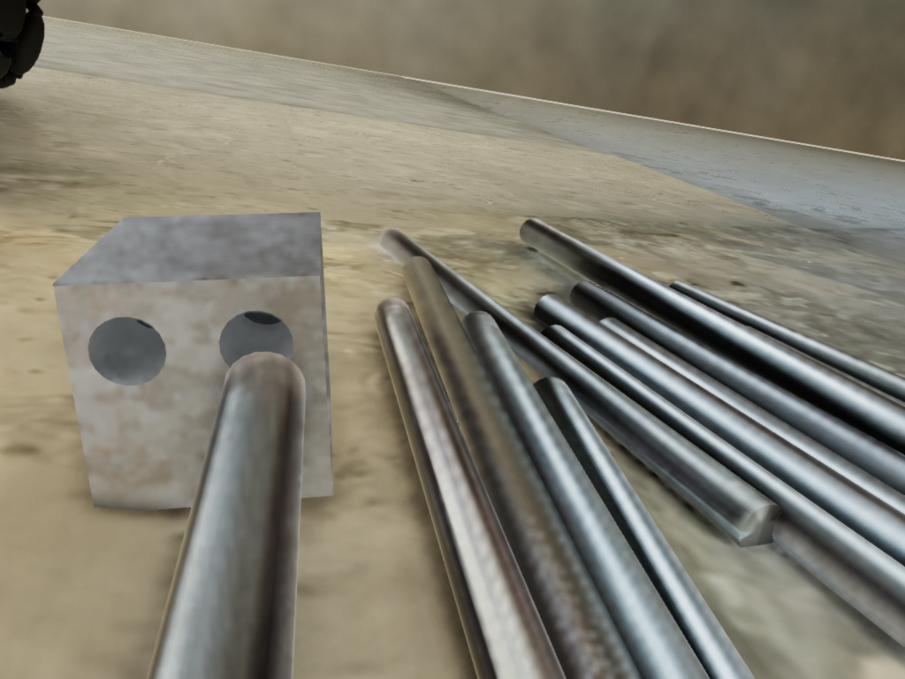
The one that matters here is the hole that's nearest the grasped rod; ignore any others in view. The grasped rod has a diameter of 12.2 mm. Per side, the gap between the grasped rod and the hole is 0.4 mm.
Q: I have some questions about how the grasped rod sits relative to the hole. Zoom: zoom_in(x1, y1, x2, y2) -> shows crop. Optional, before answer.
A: zoom_in(90, 220, 440, 570)
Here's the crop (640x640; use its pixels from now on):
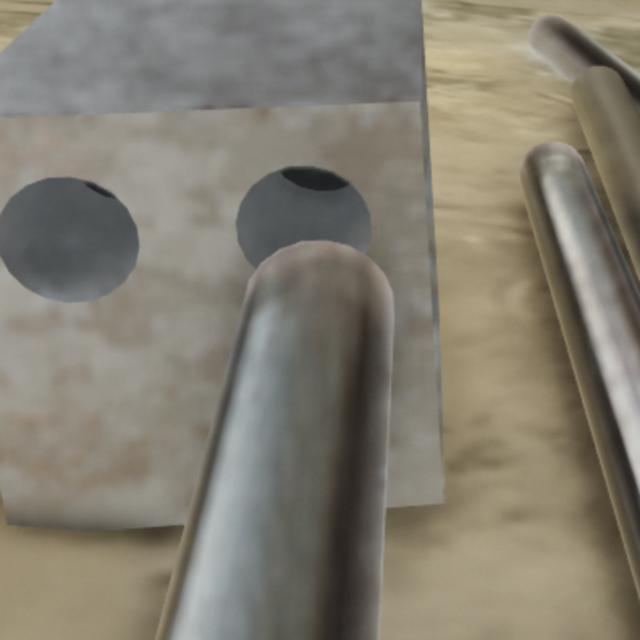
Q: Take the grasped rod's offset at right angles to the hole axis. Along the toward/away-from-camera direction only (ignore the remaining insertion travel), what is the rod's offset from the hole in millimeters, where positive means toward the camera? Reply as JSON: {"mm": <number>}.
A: {"mm": 3}
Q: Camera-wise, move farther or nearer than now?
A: Farther
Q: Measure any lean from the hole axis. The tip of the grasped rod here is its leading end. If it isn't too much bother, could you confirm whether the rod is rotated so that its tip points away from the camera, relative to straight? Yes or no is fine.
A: No
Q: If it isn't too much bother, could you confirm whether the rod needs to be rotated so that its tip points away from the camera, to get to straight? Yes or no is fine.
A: Yes
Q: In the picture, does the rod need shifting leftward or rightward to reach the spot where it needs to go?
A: It needs shifting leftward.
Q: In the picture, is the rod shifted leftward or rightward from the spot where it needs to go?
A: It's shifted rightward.
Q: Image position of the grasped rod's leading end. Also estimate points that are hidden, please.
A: (320, 302)
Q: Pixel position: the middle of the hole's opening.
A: (304, 228)
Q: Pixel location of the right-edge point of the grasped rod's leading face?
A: (394, 313)
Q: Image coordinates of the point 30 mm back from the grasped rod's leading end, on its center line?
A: (290, 501)
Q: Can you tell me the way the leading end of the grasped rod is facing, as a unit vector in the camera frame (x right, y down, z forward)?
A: [-0.15, -0.39, 0.91]
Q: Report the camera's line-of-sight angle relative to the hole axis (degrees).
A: 22°
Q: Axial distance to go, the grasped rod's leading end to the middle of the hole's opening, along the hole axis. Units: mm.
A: 23 mm
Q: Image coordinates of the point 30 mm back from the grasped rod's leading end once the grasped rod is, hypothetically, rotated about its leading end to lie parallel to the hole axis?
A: (292, 488)
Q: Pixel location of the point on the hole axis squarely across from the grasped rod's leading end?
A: (285, 326)
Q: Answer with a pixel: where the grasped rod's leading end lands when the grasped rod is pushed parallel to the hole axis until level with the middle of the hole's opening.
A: (334, 207)
